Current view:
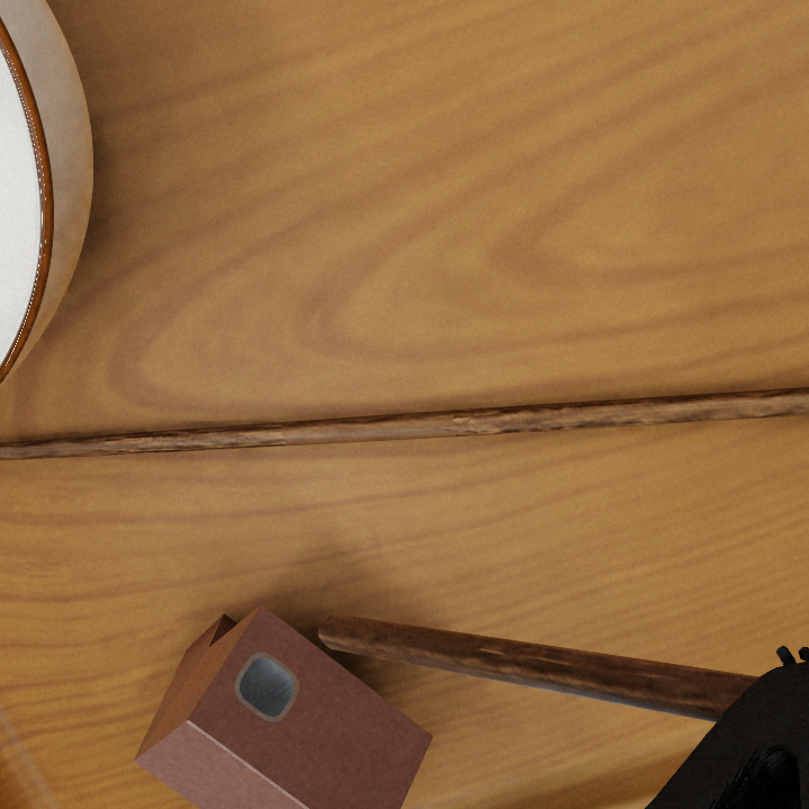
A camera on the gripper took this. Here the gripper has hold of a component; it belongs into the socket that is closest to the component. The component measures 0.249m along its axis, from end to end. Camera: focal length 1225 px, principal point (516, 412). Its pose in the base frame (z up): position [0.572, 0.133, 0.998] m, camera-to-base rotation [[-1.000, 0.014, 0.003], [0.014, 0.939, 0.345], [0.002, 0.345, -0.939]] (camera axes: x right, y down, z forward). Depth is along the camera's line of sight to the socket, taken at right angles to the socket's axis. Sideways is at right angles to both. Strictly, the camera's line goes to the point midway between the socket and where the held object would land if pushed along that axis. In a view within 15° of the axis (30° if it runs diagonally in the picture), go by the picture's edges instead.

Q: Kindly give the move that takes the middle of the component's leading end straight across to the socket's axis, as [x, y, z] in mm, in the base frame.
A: [-1.7, 1.0, -0.9]

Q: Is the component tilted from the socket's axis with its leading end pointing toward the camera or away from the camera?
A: Away

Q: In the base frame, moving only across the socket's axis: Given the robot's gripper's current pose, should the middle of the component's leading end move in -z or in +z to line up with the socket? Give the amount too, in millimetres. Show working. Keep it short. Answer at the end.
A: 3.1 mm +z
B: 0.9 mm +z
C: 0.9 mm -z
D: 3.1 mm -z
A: Move down in the image ≈ 1.4 mm, along [-0.58, 0.75, 0.33]
Move away from the camera ≈ 1.6 mm, along [-0.55, -0.06, -0.83]
z: 1.4 × 0.33 + 1.6 × -0.83 = -0.9 mm
Final answer: C

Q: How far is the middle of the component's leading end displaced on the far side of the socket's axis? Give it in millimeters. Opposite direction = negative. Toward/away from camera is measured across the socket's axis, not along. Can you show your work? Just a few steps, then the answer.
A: Leading end at (331, 631), socket at (267, 686)
Gap along the axis ≈ 31.4 mm
Pushed straight in, it lands at (258, 685)
Its miss has a component of 6.8 px toward the camera
Scale that way ≈ 4.15 px/mm
Offset = 6.8 / 4.15 = 1.6 mm
Final answer: -1.6

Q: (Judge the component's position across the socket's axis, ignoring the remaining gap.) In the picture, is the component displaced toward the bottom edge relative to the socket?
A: No

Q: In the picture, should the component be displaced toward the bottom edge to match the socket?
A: Yes

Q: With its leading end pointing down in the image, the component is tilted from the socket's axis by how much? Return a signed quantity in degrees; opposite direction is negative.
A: -20

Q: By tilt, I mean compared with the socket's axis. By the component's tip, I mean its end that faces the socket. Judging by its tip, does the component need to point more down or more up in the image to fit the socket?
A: down

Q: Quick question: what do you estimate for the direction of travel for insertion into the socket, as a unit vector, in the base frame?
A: [0.60, 0.66, -0.44]

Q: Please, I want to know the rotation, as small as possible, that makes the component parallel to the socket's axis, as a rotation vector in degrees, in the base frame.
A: [20, -10, 12]
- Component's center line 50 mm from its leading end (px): (478, 655)
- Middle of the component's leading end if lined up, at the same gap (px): (341, 633)
